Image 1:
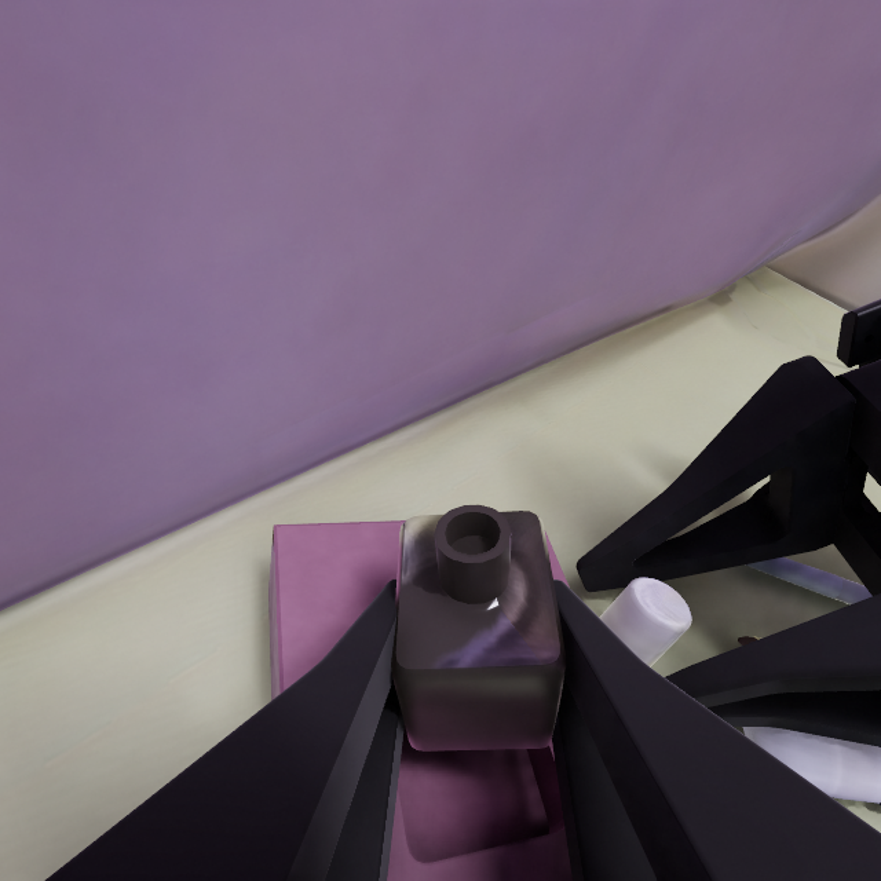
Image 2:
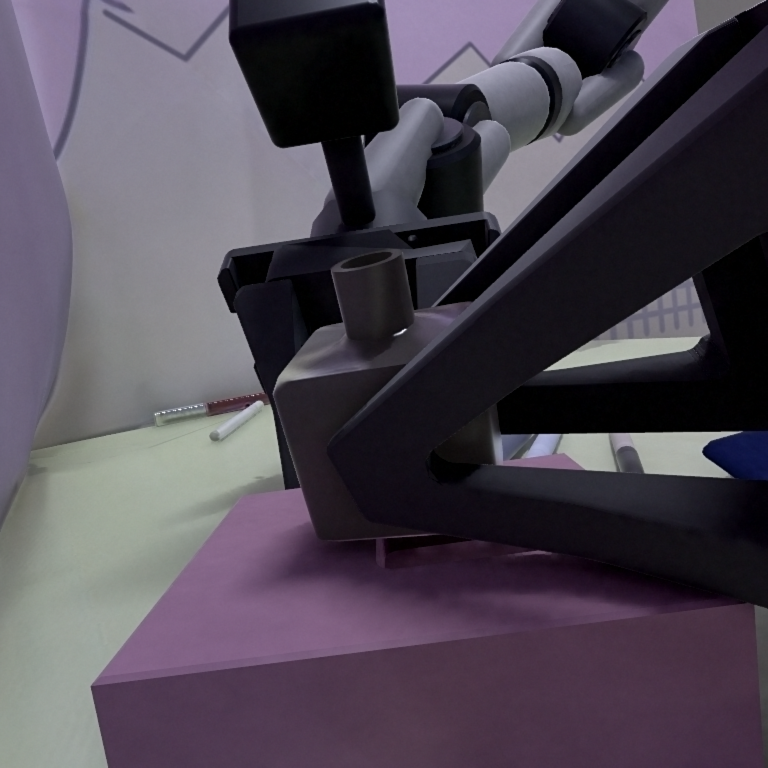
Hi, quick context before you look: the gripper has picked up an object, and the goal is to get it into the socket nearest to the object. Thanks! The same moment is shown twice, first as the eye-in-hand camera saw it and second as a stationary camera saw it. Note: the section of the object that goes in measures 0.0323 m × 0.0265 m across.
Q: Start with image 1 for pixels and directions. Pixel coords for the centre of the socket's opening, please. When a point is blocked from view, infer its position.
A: (470, 734)
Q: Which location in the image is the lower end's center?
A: (477, 668)
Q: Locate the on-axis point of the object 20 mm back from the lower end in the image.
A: (478, 611)
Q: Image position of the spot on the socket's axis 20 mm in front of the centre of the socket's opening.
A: (502, 689)
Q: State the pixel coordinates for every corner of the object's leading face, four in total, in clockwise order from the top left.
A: (414, 600), (534, 598), (555, 752), (408, 754)
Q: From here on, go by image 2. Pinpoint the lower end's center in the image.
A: (416, 494)
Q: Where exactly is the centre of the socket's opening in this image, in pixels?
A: (478, 519)
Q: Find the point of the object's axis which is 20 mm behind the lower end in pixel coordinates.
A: (391, 396)
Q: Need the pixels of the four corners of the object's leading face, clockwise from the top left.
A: (350, 464), (504, 448), (505, 535), (313, 548)
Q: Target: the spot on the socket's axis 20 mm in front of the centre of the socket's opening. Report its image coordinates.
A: (465, 408)
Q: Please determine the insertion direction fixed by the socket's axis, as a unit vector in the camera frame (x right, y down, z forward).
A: [0.14, 0.98, 0.12]
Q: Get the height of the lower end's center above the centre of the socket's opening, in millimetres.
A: 4.9
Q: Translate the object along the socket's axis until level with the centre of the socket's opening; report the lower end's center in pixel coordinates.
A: (419, 520)
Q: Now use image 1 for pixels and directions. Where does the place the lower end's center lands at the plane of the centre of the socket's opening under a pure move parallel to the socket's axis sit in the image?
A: (470, 679)
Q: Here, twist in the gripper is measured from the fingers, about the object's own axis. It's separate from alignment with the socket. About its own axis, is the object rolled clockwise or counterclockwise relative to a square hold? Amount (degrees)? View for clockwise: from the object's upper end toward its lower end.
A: 1° counterclockwise
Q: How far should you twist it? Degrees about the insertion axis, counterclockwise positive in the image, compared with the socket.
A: +14
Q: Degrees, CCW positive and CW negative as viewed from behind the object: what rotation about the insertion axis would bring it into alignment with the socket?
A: 14°
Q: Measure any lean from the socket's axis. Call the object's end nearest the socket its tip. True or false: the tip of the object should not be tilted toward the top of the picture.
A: False
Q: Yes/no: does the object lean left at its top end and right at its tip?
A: yes
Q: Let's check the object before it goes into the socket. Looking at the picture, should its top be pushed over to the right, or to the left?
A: Right
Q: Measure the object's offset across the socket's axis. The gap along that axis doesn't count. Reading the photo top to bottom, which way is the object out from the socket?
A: Toward the top
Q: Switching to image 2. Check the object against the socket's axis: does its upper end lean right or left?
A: Left
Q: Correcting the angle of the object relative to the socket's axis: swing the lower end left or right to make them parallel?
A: Left
